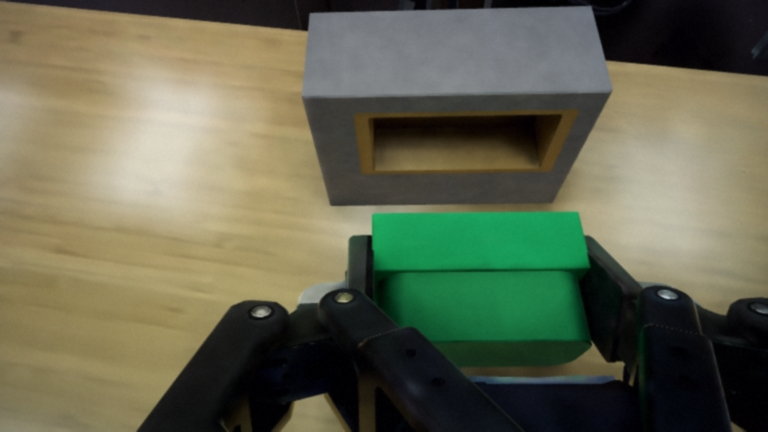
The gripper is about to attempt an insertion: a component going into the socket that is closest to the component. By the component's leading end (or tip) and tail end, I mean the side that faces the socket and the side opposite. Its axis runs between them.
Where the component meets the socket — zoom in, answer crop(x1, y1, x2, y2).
crop(280, 10, 630, 360)
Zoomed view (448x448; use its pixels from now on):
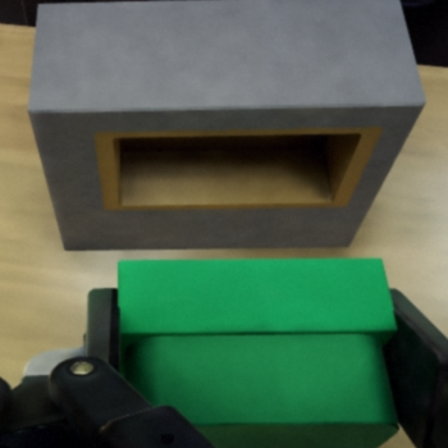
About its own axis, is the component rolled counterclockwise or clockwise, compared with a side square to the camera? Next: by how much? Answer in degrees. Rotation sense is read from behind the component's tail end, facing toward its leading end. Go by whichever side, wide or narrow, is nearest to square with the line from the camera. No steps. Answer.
Clockwise, 12°
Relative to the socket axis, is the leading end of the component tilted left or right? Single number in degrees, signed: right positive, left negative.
-2
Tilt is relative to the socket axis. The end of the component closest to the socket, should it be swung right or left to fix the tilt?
It should be swung right.
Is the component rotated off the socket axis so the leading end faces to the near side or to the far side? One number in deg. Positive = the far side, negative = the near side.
2
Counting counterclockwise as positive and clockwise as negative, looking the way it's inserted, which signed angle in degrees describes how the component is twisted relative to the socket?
-3°
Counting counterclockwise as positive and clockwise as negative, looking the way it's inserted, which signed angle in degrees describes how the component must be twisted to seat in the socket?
3°
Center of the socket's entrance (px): (230, 172)
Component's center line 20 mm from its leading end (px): (249, 362)
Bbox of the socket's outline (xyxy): [112, 133, 362, 205]
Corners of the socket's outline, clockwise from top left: (112, 137), (362, 133), (332, 202), (119, 205)
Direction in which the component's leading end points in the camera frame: [-0.02, -0.86, 0.50]
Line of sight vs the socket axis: 55°
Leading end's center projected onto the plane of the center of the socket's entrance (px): (231, 172)
